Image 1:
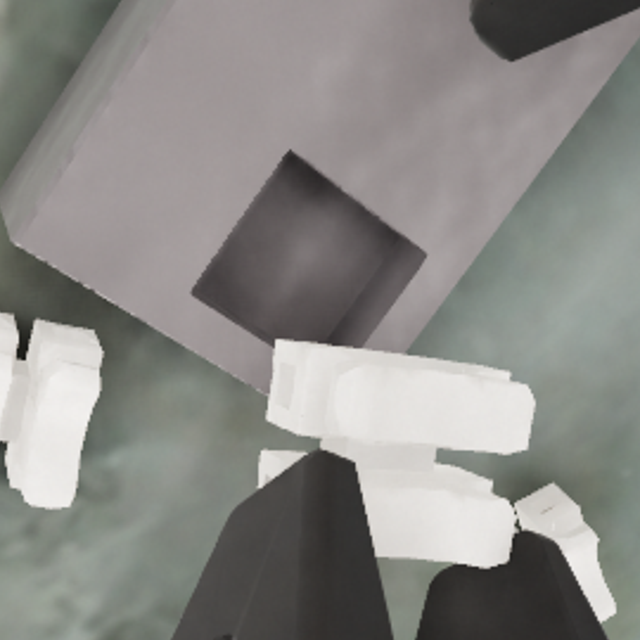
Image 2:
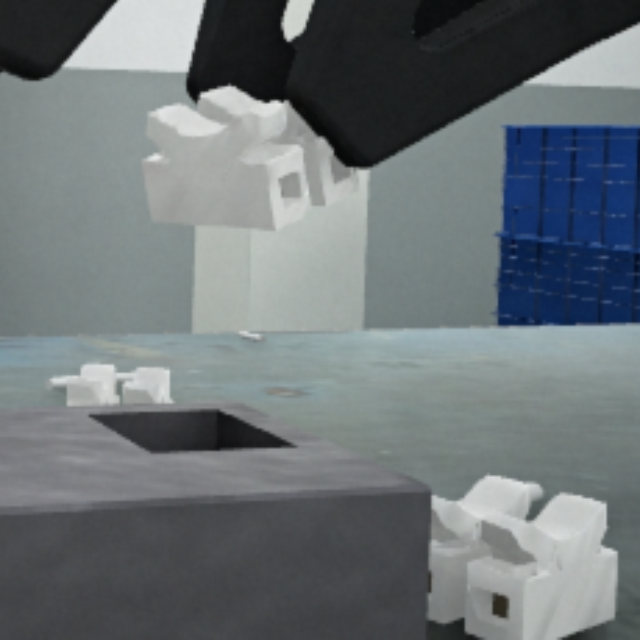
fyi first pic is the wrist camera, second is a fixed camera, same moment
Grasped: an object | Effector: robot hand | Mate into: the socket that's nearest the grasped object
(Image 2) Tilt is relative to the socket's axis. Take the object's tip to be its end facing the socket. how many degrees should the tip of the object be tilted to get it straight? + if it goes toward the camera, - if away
+11°
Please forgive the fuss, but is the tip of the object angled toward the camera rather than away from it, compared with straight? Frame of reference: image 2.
No
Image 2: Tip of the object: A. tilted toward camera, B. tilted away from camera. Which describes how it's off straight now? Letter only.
B
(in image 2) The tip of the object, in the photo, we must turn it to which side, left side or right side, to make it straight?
left
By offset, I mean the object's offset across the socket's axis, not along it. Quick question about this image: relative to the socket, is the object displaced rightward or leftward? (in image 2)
It's displaced rightward.
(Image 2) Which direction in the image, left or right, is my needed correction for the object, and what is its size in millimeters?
Left, 7.3 mm
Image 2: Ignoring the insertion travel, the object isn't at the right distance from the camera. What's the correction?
Bring it closer to the camera.
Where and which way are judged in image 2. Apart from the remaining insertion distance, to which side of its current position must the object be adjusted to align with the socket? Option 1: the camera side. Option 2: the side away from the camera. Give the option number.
1
